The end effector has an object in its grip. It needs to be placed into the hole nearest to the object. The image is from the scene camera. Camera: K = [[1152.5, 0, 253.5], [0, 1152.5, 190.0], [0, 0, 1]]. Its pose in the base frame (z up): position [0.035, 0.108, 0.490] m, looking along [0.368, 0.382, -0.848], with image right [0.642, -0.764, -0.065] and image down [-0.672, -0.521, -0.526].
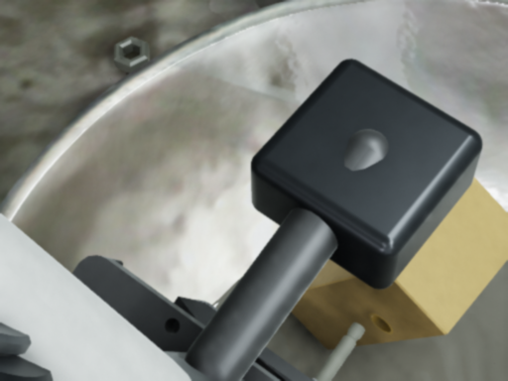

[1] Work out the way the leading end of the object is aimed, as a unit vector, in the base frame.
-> [1.00, 0.09, 0.02]
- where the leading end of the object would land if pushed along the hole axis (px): (372, 311)
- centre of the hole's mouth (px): (381, 323)

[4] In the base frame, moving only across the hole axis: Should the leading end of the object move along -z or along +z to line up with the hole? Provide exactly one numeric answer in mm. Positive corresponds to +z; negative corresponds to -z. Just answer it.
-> -4.2

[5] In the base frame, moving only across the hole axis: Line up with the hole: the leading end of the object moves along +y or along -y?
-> -y
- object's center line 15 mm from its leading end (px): (335, 361)
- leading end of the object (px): (359, 326)
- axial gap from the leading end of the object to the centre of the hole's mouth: 7.2 mm

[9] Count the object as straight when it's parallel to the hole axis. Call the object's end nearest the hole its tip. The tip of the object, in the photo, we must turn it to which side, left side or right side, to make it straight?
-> right

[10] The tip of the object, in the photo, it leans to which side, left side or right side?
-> left

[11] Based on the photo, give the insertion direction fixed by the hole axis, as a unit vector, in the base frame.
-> [1.00, 0.00, 0.00]

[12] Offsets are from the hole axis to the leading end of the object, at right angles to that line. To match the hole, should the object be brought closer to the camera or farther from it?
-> Farther

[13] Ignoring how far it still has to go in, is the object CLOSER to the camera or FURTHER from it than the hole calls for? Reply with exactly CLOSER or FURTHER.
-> CLOSER
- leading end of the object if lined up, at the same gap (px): (368, 338)
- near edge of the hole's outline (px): (383, 320)
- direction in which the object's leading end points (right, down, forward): [0.57, -0.73, 0.38]
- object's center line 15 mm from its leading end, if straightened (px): (332, 358)

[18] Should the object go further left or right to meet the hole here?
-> right
